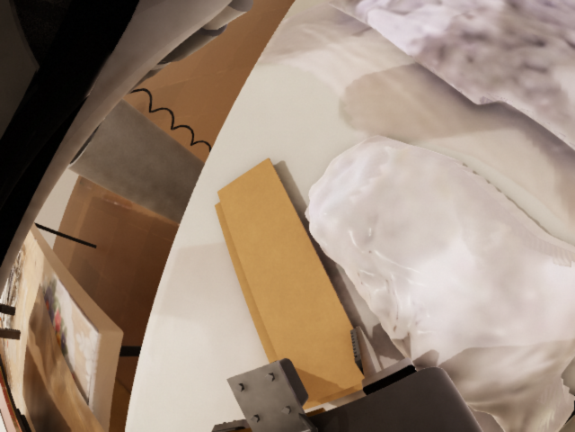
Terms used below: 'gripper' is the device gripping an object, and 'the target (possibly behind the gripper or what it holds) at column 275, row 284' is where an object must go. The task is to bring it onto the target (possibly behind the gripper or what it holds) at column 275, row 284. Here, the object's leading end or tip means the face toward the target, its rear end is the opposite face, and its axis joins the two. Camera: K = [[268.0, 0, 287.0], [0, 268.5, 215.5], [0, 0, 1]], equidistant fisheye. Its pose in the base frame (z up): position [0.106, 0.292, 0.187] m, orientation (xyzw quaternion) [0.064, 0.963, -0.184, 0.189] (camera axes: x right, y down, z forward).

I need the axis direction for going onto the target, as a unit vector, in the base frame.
[0.00, 0.00, -1.00]
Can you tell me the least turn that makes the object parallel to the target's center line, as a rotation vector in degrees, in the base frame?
[1, 1, 0]
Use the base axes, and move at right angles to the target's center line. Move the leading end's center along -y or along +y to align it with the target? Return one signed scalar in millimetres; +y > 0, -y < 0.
9.8
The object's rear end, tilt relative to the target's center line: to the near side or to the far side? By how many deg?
Near side, 1.0°
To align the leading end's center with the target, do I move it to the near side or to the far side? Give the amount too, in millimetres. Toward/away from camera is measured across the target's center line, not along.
Far side, 4.9 mm
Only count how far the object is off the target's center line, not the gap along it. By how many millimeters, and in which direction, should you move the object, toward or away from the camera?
4.9 mm away from the camera
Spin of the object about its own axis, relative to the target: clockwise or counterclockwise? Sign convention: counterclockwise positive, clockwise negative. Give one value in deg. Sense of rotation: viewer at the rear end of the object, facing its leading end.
-0.1
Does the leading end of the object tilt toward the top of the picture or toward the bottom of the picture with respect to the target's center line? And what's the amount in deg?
Up, 0.6°
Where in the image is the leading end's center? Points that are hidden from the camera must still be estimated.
[283, 271]
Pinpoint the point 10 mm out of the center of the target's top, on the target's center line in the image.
[270, 283]
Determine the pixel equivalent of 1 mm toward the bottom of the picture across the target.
1.2
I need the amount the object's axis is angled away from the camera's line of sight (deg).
24.2°
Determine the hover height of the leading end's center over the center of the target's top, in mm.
3.5 mm
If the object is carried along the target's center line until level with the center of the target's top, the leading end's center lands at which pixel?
[284, 272]
